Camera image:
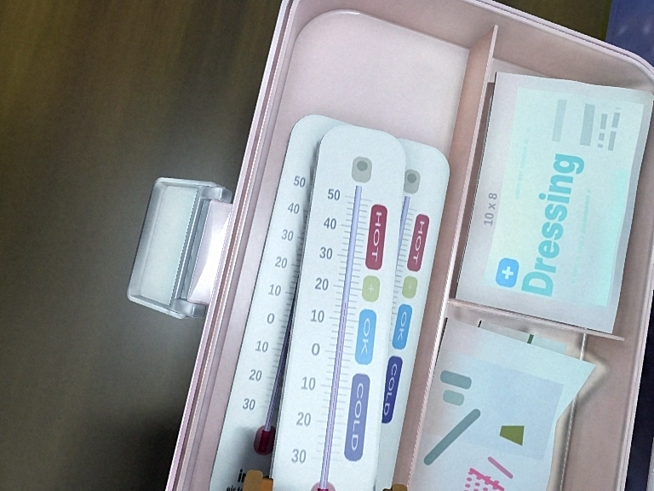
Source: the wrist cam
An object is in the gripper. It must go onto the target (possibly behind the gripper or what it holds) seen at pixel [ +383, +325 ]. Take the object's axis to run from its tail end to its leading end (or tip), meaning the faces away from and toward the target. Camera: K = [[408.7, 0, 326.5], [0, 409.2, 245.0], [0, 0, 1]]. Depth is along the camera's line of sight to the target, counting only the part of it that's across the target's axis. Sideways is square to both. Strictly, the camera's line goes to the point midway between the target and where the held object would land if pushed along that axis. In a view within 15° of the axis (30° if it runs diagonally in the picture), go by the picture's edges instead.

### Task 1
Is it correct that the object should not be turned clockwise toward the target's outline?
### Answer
No
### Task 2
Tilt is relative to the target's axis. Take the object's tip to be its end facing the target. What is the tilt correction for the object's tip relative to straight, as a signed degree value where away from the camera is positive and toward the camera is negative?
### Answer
-7°
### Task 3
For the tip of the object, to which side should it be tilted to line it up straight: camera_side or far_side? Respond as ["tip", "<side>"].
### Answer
["tip", "camera_side"]
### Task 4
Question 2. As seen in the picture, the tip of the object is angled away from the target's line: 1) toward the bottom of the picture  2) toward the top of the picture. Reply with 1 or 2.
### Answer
1
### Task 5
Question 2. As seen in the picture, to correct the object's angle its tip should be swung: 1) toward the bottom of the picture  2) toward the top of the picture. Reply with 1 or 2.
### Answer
2
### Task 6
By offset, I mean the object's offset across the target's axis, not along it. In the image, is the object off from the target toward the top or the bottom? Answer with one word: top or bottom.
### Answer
bottom
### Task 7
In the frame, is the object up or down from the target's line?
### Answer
It's down from the line in the frame.
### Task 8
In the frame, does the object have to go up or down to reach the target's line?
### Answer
It has to go up in the frame.
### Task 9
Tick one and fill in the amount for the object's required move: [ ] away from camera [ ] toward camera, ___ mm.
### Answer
Away from camera, 17.3 mm
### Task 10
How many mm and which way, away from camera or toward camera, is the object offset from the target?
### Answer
17.3 mm toward the camera.
